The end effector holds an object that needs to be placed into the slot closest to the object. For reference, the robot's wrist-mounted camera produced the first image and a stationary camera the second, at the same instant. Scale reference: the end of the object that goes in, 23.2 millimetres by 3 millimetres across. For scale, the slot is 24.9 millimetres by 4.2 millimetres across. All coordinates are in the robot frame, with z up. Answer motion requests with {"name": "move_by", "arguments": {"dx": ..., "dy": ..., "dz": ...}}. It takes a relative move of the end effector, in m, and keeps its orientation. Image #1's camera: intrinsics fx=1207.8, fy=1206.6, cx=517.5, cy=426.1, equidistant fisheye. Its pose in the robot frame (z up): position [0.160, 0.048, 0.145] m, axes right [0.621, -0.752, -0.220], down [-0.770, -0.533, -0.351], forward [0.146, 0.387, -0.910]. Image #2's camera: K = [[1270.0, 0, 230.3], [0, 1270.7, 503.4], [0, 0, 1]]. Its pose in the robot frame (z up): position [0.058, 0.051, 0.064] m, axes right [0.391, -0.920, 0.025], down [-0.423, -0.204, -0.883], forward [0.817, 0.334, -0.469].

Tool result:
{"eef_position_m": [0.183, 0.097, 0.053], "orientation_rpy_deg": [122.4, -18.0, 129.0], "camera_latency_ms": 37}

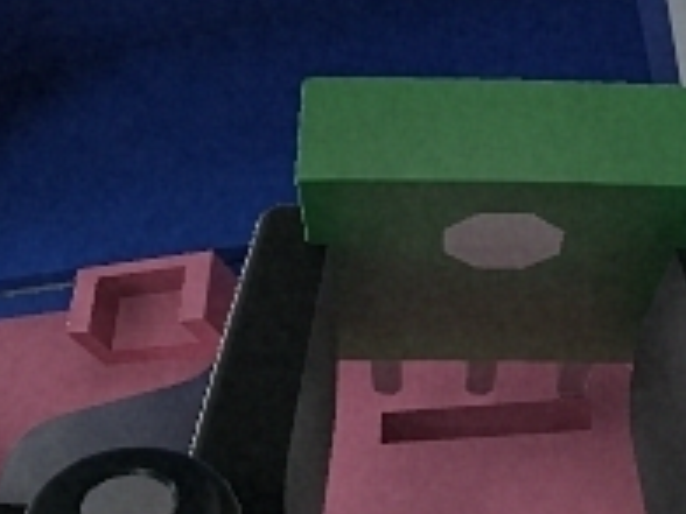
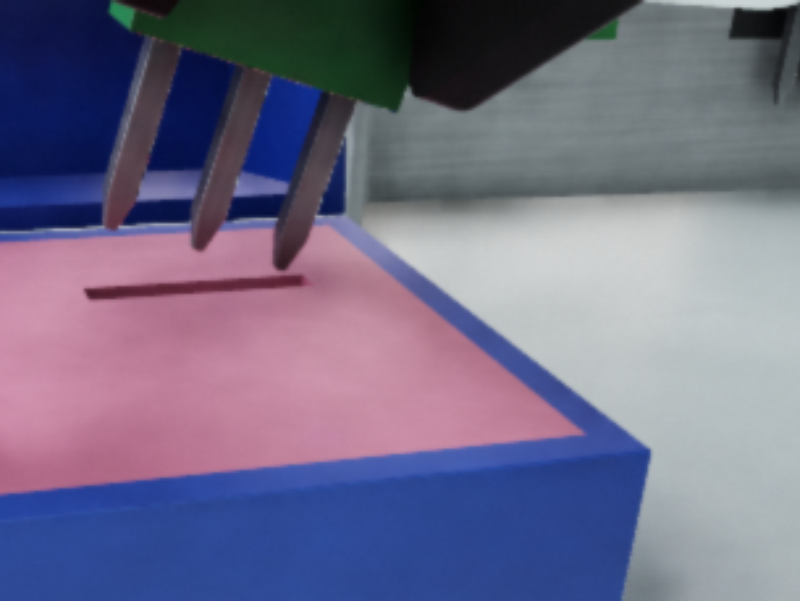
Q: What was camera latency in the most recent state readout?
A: 37 ms

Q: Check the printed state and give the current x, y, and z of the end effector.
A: [0.183, 0.097, 0.053]
